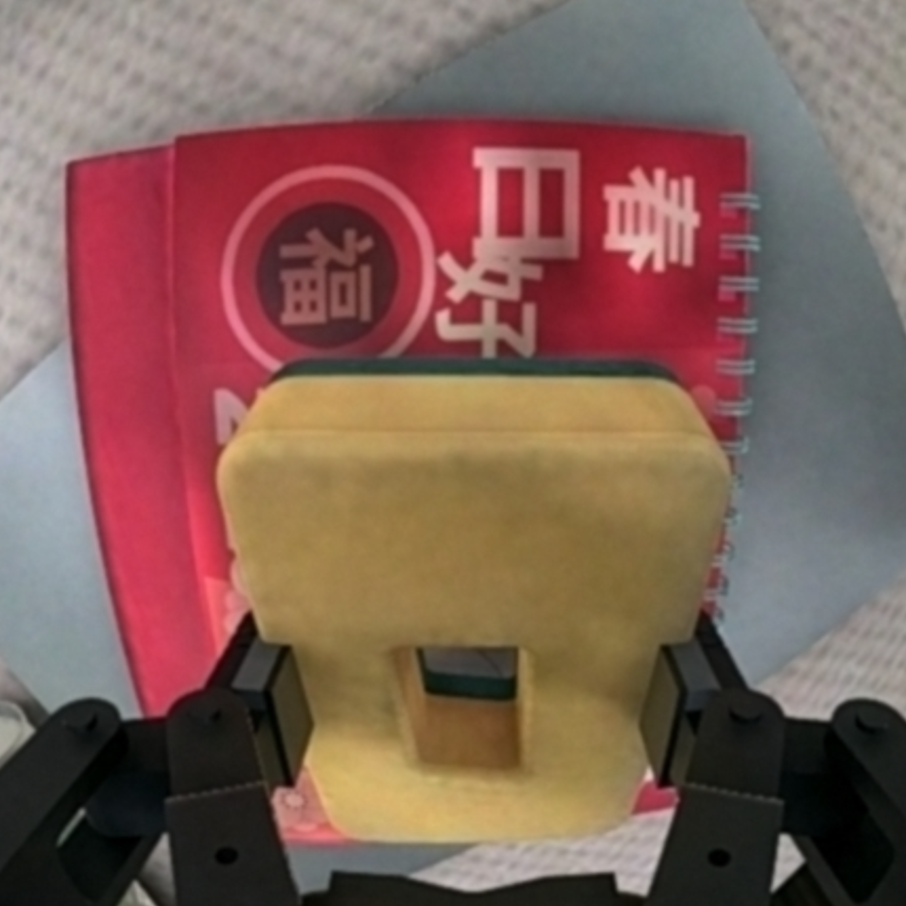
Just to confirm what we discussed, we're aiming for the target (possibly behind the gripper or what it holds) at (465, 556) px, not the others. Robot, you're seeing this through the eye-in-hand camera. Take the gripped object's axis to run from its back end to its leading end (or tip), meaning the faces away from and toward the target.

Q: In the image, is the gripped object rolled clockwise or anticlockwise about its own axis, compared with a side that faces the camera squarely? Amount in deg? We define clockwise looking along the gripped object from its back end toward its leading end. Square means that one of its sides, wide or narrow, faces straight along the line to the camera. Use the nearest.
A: 0°

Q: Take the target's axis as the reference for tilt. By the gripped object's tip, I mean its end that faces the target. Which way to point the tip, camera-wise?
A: Away from the camera.

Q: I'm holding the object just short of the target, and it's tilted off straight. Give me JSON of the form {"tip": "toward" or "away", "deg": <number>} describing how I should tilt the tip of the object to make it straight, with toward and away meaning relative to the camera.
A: {"tip": "away", "deg": 14}

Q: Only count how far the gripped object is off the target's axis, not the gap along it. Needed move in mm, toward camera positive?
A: -1.6 mm

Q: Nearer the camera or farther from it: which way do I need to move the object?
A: Farther from it.

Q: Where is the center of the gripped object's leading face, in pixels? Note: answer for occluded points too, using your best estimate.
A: (474, 609)

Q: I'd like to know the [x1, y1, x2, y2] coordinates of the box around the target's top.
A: [165, 128, 747, 840]

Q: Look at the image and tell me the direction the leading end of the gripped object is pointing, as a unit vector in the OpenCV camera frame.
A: [0.00, -0.46, 0.89]

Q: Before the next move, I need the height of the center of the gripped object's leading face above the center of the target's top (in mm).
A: 30.5 mm

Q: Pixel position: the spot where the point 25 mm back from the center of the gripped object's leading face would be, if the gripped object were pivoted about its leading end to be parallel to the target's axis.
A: (488, 677)

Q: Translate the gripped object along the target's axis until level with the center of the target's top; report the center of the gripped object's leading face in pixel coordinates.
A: (463, 550)

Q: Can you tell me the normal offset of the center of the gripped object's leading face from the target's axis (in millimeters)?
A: 1.7 mm
